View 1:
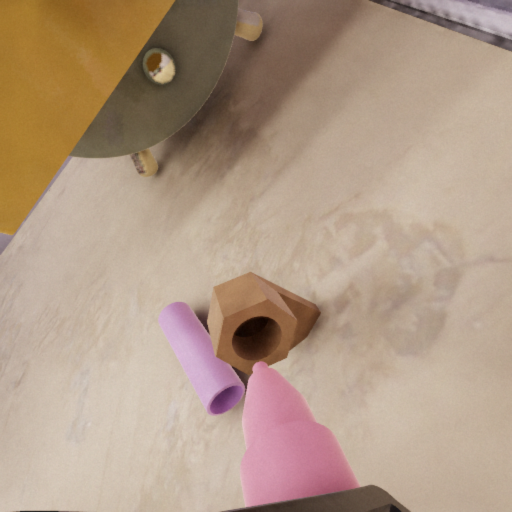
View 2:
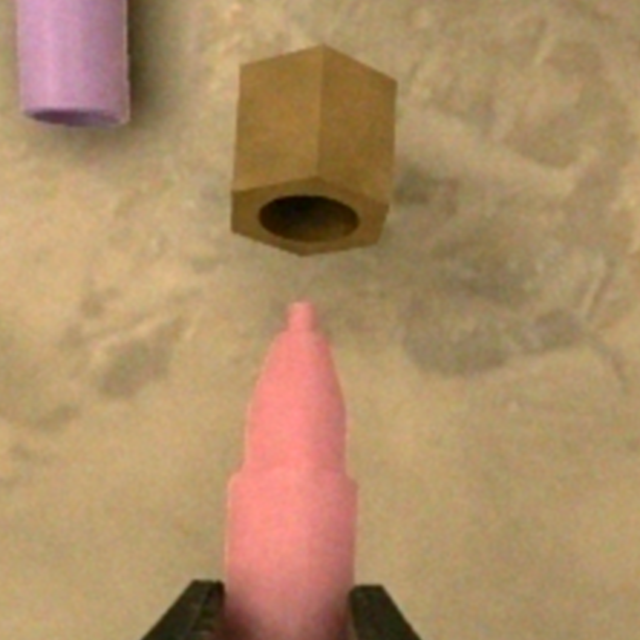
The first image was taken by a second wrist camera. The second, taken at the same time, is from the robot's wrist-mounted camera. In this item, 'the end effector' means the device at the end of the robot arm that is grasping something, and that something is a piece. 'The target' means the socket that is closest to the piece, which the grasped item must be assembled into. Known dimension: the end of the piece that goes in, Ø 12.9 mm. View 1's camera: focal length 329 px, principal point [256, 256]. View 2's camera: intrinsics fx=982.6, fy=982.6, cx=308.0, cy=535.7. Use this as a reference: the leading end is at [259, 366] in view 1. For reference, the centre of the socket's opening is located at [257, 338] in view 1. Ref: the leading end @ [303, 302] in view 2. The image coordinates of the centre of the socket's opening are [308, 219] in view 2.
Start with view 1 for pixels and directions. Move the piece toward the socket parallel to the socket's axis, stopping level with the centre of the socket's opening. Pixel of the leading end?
[246, 333]
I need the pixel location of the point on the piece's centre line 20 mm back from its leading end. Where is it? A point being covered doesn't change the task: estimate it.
[277, 420]
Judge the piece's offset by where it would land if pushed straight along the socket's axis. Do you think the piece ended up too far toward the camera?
Yes
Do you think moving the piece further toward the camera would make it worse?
Yes
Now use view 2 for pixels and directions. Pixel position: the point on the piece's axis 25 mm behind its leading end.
[296, 449]
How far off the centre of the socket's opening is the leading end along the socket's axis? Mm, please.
16.7 mm
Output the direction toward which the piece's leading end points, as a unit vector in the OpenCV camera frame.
[0.04, -0.97, 0.24]
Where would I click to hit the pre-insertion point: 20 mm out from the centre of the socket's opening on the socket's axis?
[302, 333]
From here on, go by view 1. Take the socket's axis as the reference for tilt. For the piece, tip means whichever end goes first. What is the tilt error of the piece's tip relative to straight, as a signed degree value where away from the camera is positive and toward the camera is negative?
+4.7°
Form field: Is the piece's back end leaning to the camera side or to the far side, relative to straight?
The back end leans 4.7° to the camera side.
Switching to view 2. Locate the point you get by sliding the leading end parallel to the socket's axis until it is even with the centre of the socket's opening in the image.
[308, 206]
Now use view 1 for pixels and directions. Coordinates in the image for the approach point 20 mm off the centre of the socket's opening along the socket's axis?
[275, 380]
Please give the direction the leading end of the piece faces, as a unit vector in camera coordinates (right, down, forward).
[-0.19, -0.29, 0.94]
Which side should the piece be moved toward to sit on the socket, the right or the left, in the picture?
right
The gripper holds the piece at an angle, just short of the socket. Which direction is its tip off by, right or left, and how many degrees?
Right, 2.5 degrees
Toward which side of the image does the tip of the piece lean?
Right
